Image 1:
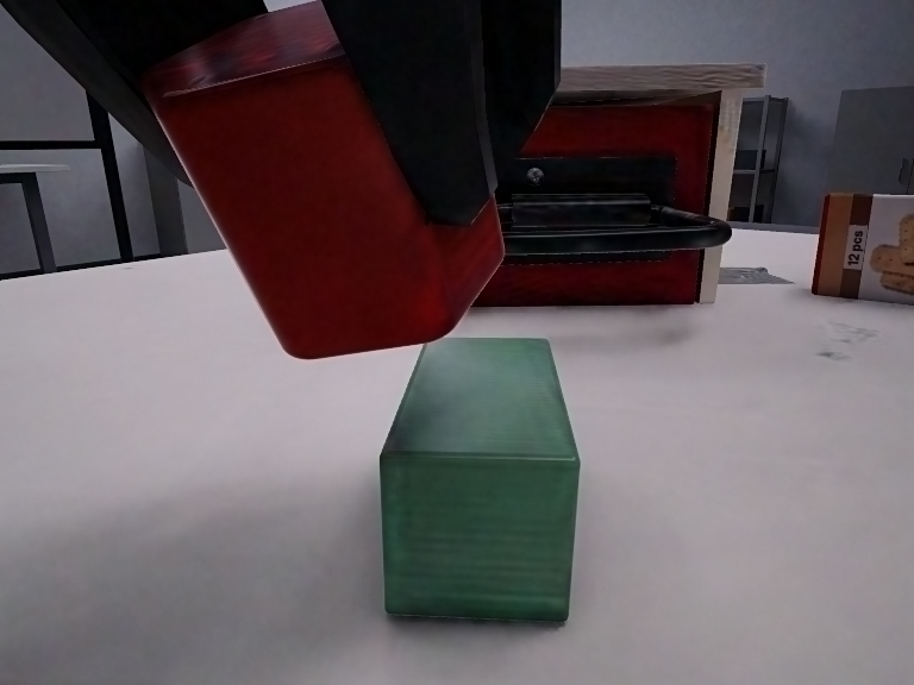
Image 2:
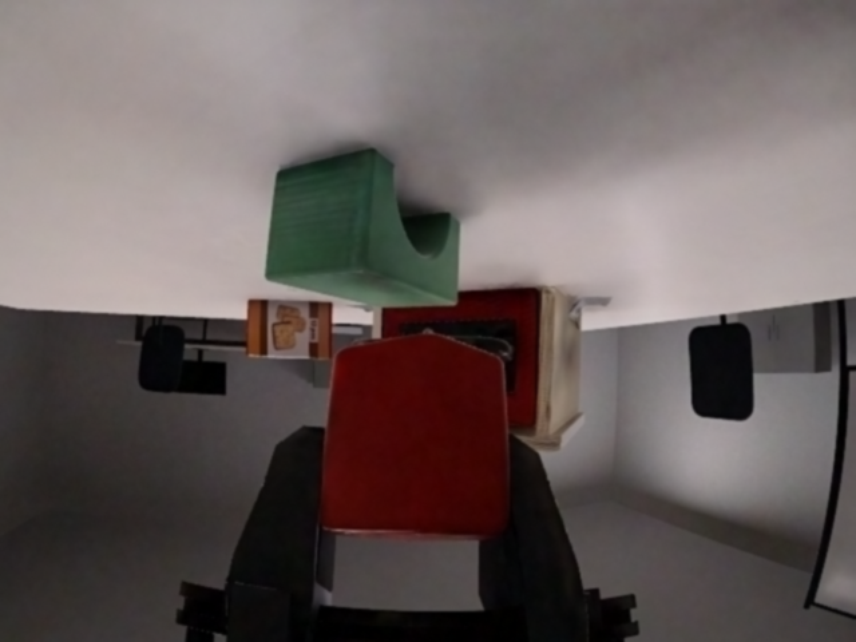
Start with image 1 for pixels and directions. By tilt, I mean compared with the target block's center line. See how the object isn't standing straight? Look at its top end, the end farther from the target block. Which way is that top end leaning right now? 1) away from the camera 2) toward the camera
2
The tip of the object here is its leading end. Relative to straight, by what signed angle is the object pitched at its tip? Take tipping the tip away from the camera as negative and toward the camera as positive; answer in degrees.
-22.6°
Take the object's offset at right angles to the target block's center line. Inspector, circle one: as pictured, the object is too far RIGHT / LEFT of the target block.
Left
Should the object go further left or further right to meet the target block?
right
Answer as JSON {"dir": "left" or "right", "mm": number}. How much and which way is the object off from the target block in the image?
{"dir": "left", "mm": 18.2}
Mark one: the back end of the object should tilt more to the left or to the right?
right
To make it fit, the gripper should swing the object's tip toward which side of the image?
Left
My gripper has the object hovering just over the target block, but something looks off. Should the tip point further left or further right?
Further left.
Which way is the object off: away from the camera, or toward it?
toward
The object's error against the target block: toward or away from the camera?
Toward
